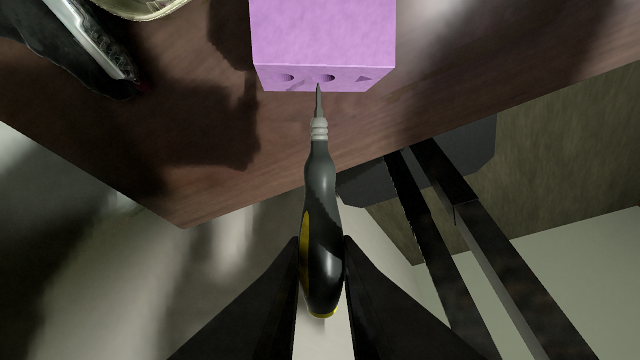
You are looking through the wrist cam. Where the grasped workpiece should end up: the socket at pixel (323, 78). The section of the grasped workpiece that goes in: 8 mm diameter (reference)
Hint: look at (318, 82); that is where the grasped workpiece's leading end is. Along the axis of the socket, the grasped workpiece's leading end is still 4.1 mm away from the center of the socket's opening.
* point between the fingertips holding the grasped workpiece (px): (321, 245)
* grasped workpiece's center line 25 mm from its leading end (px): (319, 141)
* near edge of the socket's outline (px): (323, 74)
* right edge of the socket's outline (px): (335, 78)
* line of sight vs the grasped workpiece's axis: 73°
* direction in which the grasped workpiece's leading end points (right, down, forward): [-0.02, -0.99, -0.13]
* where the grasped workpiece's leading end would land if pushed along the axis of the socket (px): (317, 72)
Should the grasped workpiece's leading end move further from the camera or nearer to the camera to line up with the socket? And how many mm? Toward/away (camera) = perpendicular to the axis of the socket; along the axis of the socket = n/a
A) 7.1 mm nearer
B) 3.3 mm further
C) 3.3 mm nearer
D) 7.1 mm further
D
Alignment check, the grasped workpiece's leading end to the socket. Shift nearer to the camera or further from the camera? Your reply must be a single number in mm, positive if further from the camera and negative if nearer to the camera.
7.1
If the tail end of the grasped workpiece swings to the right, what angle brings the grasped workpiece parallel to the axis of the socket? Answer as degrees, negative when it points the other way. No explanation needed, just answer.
1
